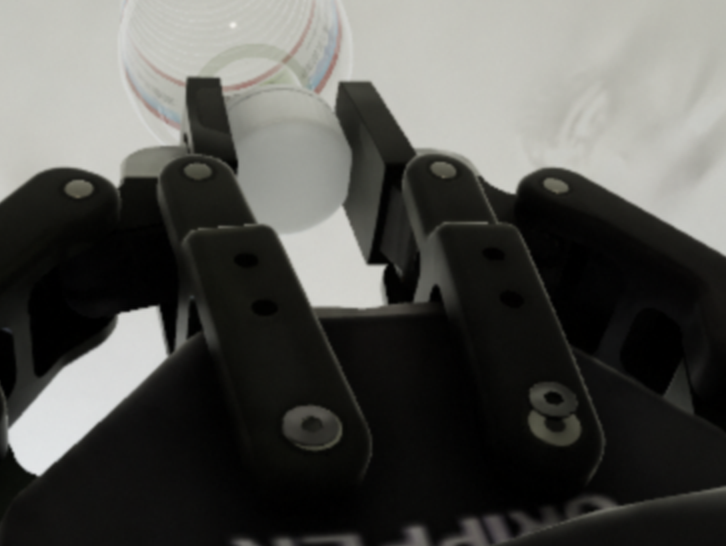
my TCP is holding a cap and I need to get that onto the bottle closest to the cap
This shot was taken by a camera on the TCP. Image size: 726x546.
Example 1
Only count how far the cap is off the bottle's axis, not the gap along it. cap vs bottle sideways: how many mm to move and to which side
1.9 mm, left

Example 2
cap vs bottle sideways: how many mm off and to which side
1.9 mm, right

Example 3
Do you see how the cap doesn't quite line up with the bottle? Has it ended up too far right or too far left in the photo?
It's ended up too far right.
